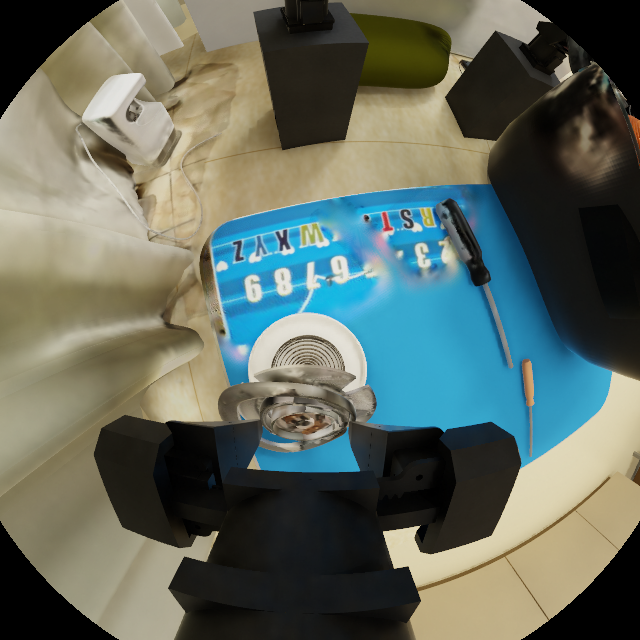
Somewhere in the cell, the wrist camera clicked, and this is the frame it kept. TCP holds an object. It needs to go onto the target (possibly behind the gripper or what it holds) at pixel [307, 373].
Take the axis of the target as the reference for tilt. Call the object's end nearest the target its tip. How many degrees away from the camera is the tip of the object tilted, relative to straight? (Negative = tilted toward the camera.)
-34°
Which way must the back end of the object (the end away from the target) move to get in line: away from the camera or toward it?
Toward it
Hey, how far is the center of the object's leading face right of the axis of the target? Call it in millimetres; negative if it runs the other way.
-0.2
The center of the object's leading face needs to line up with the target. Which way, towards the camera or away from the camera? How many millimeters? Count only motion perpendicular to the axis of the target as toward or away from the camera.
towards, 9.8 mm
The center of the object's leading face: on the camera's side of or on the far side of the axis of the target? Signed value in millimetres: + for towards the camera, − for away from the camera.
-9.8
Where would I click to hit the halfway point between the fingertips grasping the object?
[308, 426]
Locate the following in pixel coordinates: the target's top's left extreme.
[247, 370]
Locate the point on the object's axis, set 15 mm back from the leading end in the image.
[305, 427]
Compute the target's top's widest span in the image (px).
119 px
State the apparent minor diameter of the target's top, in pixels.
112 px
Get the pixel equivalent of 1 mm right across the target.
1.1
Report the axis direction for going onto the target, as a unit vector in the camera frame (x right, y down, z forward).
[-0.03, -0.11, 0.99]
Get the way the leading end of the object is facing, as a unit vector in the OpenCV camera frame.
[-0.01, -0.65, 0.76]
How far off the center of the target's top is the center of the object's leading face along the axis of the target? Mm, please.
Can't tell exactly at this size: about 36 to 60 mm. A closer look would settle it.
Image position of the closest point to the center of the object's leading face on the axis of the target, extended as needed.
[306, 396]
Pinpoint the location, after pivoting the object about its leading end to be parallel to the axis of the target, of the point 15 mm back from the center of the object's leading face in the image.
[305, 418]
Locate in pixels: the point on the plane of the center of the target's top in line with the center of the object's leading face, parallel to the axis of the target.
[306, 384]
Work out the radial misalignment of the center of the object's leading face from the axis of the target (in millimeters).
9.8 mm
